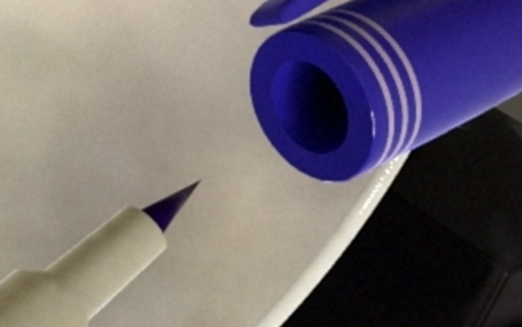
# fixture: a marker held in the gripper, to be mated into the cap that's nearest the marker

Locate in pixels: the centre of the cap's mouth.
[308, 107]
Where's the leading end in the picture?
[202, 179]
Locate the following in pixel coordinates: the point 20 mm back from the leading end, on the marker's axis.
[56, 303]
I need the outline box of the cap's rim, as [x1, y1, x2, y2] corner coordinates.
[271, 60, 348, 153]
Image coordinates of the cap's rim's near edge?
[340, 92]
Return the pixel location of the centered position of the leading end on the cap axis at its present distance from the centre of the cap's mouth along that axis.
[147, 181]
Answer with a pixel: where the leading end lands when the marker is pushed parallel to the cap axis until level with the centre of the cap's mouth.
[369, 100]
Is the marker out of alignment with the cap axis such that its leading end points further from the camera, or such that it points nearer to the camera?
nearer
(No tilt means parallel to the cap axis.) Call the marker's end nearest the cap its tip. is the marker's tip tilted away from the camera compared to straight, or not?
no
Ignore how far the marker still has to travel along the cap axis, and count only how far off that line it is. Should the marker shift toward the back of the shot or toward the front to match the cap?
Toward the back
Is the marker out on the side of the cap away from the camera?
No
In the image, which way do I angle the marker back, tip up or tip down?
Tip down
